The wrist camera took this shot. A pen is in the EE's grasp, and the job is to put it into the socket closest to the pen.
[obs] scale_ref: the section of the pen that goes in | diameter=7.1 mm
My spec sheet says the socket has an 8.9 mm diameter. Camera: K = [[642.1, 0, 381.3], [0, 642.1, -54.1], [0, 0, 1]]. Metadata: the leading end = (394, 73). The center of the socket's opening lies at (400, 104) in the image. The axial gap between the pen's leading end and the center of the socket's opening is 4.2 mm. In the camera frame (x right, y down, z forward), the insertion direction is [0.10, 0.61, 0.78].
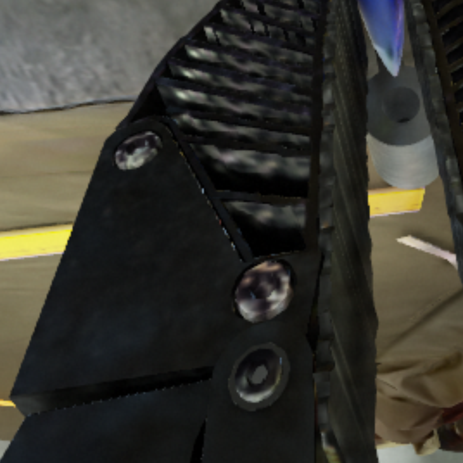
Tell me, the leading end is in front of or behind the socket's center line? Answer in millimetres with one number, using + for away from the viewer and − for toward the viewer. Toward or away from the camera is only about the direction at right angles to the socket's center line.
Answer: 5.8
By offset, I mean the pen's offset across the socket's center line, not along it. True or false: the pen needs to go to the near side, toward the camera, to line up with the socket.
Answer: True
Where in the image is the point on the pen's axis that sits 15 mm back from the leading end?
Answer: (388, 43)
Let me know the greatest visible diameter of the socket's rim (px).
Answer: 38
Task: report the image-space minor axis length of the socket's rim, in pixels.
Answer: 36
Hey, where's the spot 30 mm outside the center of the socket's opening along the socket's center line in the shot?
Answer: (389, 39)
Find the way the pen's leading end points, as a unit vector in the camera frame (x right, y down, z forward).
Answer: [0.10, 0.60, 0.79]
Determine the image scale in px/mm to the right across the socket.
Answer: 4.3
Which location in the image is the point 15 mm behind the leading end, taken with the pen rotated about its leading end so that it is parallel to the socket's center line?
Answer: (389, 41)
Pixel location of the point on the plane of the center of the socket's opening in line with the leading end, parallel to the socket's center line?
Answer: (396, 81)
